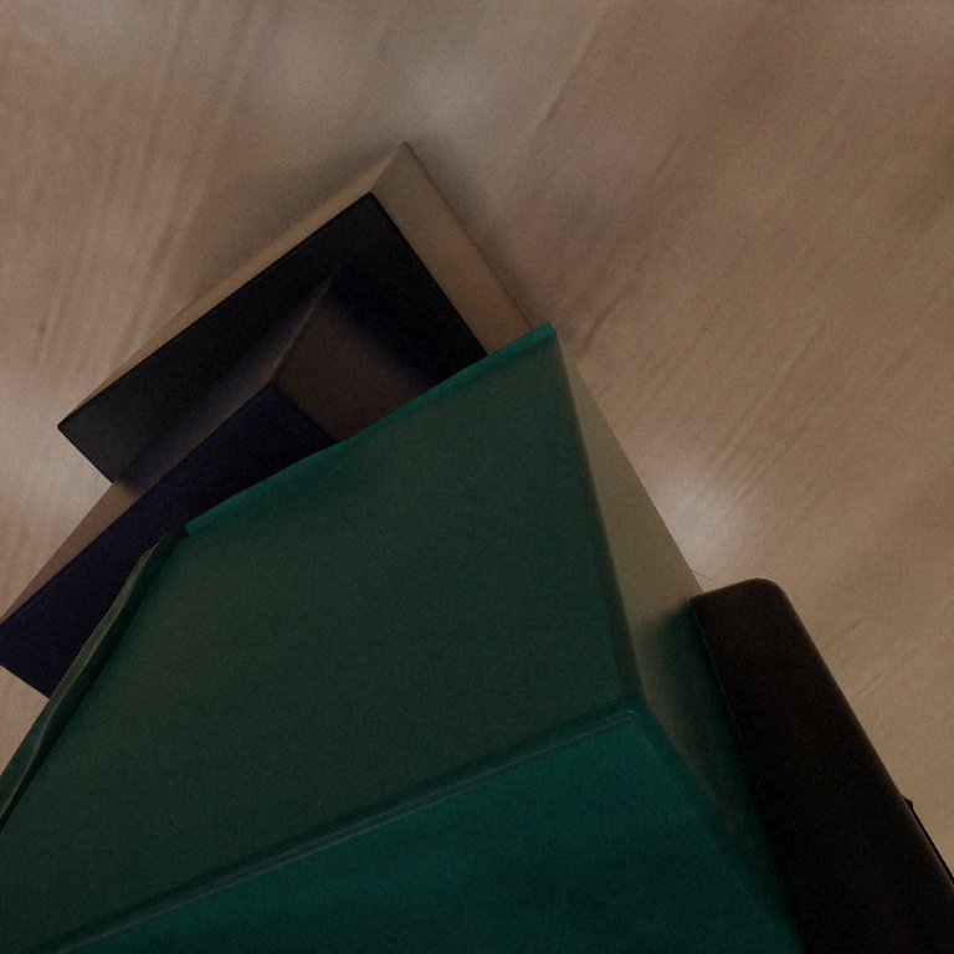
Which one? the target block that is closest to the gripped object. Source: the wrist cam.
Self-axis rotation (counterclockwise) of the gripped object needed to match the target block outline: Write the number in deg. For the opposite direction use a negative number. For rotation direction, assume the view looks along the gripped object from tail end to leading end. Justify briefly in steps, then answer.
Across its leading end, its midline runs from x=278, y=700 to x=662, y=517
Matched to the target block, that would run from x=302, y=723 to x=640, y=486
So it's rolled about 10° clockwise
=> 10
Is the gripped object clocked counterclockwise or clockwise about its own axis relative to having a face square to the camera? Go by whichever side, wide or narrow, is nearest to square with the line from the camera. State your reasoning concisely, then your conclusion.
Across its leading end, its midline runs from x=278, y=700 to x=662, y=517
Square to the camera, that would run from x=232, y=604 to x=680, y=626
So it's rolled about 34° counterclockwise
=> counterclockwise
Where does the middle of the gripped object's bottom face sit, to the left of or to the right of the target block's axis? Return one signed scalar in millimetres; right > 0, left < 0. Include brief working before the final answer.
Leading end at x=457, y=615, target block at x=282, y=667
Gap along the axis ≈ 5.9 mm
Pushed straight on, it lands at x=458, y=581
Its miss has a component of 156.4 px right
Scale that way ≈ 9.07 px/mm
Offset = 156.4 / 9.07 = 17.2 mm
=> 17.2
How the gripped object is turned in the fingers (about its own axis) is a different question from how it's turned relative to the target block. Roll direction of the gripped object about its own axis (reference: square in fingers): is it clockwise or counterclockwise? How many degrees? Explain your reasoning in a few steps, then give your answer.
Across its leading end, its midline runs from x=278, y=700 to x=662, y=517
Square in the fingers, that would run from x=258, y=675 to x=676, y=549
So it's rolled about 10° counterclockwise
=> 10 degrees counterclockwise
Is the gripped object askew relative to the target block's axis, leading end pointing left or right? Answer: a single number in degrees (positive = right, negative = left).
0
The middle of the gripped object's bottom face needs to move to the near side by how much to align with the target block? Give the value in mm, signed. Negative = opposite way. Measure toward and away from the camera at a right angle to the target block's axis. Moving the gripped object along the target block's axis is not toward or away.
-16.1
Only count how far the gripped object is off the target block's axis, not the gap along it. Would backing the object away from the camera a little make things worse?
No
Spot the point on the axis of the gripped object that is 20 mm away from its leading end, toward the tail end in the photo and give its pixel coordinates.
x=449, y=769
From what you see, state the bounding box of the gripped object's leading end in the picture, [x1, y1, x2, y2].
[136, 315, 754, 826]
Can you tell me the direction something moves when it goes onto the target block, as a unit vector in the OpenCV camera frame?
[0.01, -0.47, 0.88]
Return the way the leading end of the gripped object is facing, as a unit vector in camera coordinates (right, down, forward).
[0.01, -0.47, 0.88]
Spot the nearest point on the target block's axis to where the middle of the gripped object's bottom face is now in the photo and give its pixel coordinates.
x=271, y=704
